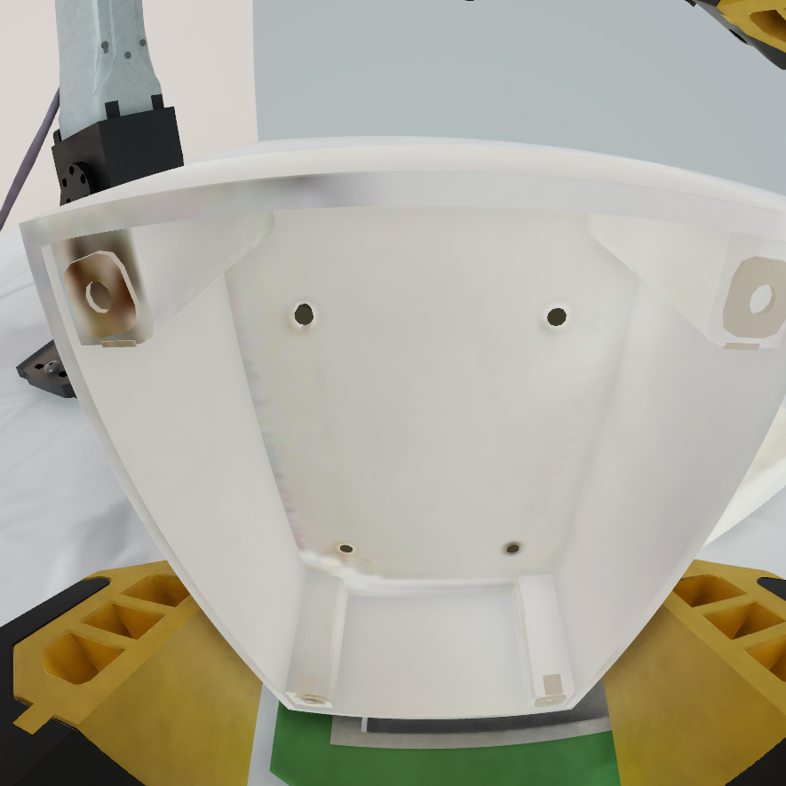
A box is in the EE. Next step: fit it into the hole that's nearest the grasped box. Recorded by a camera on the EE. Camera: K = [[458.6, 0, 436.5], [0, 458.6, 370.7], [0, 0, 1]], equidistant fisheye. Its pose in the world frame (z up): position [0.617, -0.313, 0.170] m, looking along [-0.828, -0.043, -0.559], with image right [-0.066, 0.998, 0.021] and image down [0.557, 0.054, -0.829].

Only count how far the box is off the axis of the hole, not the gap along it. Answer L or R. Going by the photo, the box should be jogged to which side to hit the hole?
R

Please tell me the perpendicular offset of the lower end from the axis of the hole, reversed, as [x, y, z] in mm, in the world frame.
[-1.4, 17.5, 0.0]

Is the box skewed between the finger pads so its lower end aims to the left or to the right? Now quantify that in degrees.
0°

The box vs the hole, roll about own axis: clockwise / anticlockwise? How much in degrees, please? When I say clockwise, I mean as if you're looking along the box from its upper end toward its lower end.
0°

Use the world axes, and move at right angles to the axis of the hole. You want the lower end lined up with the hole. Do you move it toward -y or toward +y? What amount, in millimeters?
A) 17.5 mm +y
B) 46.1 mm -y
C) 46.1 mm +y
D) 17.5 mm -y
A

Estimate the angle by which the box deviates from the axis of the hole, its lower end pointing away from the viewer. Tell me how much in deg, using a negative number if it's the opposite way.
+1

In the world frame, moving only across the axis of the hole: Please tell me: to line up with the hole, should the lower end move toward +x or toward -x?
-x

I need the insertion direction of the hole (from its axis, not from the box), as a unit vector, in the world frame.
[0.00, 0.00, -1.00]

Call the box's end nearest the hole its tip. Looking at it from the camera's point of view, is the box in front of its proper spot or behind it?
front

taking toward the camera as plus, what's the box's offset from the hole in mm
+3.9 mm

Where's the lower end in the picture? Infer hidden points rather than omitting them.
(429, 653)

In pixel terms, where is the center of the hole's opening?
(493, 666)

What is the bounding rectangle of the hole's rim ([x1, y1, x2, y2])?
[361, 598, 626, 731]

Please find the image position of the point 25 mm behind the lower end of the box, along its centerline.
(429, 613)

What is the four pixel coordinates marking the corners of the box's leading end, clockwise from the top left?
(307, 588), (551, 589), (571, 709), (288, 709)

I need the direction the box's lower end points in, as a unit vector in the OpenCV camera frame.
[-0.01, 0.82, 0.57]

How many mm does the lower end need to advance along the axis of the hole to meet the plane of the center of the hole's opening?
12.2 mm

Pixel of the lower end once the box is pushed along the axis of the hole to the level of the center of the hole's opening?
(429, 668)

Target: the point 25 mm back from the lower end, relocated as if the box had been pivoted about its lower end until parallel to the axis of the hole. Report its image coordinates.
(430, 612)
